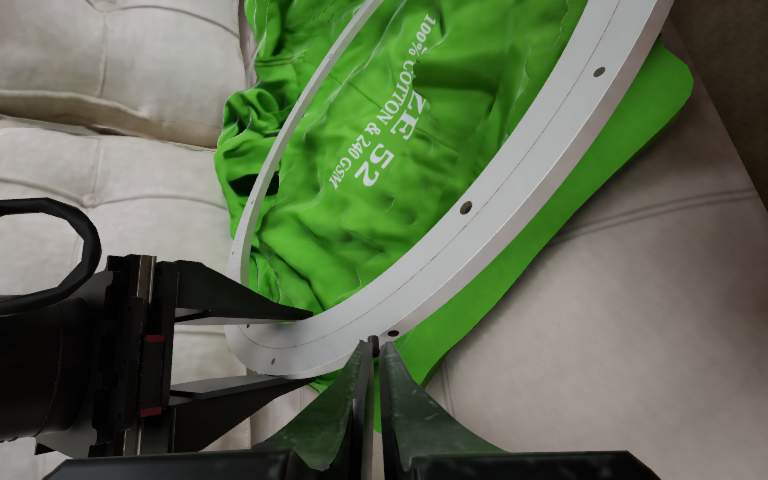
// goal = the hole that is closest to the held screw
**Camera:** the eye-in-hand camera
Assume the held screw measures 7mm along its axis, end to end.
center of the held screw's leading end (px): [373, 338]
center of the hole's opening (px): [393, 333]
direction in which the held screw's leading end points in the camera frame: [-0.07, -0.70, 0.71]
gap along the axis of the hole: 2.9 mm
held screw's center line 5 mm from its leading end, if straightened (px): [373, 350]
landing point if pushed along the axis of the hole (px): [372, 331]
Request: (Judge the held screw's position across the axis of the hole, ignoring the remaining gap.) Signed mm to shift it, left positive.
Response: -7.9 mm
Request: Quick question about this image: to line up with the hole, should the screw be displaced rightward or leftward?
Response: It should be displaced rightward.
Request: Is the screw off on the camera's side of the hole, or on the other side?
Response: the camera's side
